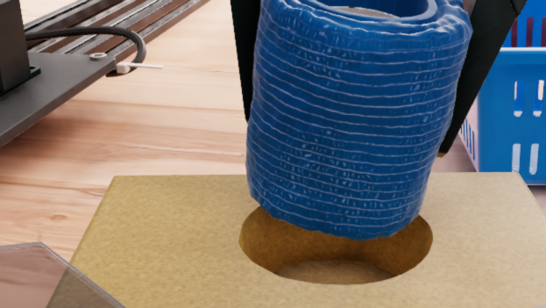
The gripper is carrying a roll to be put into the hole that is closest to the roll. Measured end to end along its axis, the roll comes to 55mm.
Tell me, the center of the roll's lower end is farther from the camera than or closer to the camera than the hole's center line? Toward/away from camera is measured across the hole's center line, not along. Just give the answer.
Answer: Farther
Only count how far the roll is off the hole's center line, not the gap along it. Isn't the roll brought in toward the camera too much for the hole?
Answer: No
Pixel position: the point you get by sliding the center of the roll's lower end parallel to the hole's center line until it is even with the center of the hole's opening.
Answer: (333, 219)
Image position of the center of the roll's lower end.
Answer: (333, 189)
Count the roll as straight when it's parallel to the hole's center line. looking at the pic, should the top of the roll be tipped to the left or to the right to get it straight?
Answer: left
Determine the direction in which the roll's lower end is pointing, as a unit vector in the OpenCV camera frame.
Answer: [-0.10, 0.86, 0.51]
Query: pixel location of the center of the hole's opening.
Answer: (334, 230)
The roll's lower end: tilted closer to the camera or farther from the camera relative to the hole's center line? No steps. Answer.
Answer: Farther
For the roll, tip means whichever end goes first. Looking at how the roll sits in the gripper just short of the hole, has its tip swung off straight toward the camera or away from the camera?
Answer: Its tip has swung 6° away from the camera.
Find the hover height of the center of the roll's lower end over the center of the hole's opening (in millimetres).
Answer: 9.2 mm
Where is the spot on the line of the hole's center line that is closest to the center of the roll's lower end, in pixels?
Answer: (334, 200)
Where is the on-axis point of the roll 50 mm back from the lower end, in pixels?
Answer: (364, 13)
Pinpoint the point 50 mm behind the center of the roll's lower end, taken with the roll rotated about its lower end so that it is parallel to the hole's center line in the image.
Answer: (335, 5)
